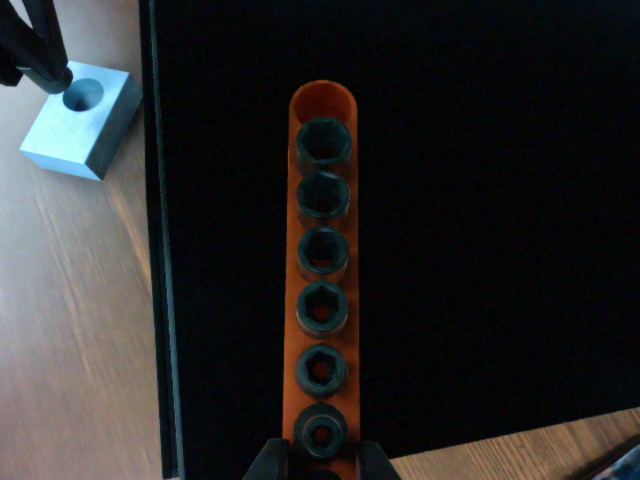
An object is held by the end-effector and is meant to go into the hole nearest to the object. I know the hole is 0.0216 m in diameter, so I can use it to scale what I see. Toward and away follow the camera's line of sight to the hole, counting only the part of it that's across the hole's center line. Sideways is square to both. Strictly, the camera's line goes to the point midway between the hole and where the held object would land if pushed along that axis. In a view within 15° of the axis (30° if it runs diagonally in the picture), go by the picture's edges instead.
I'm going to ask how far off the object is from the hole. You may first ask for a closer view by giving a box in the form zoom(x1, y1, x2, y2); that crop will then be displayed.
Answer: zoom(20, 50, 130, 160)
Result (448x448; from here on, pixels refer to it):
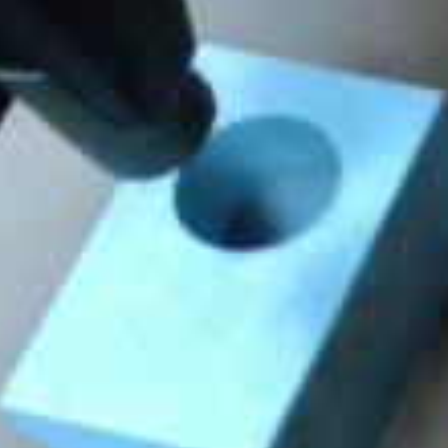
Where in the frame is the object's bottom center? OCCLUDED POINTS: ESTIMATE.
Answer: (154, 124)
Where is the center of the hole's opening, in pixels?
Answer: (257, 182)
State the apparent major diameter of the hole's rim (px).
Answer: 174
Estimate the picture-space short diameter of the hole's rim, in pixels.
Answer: 129
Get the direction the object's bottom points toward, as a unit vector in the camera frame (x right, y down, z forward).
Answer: [0.10, 0.26, 0.96]
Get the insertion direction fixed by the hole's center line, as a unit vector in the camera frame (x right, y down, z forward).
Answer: [0.01, 0.35, 0.94]
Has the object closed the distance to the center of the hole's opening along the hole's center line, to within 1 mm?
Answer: no
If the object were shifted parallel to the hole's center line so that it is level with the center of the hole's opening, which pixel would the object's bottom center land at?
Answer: (235, 221)
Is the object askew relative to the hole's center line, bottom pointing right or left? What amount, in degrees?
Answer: 7.2 degrees right
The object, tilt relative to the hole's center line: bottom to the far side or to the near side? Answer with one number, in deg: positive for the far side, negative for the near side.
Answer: +0.7
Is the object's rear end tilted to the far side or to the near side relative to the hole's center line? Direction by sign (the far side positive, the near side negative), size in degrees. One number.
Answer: -0.7
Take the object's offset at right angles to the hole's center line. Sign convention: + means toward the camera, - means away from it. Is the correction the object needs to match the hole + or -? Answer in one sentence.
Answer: The correction is -.
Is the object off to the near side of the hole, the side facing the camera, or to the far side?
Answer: near
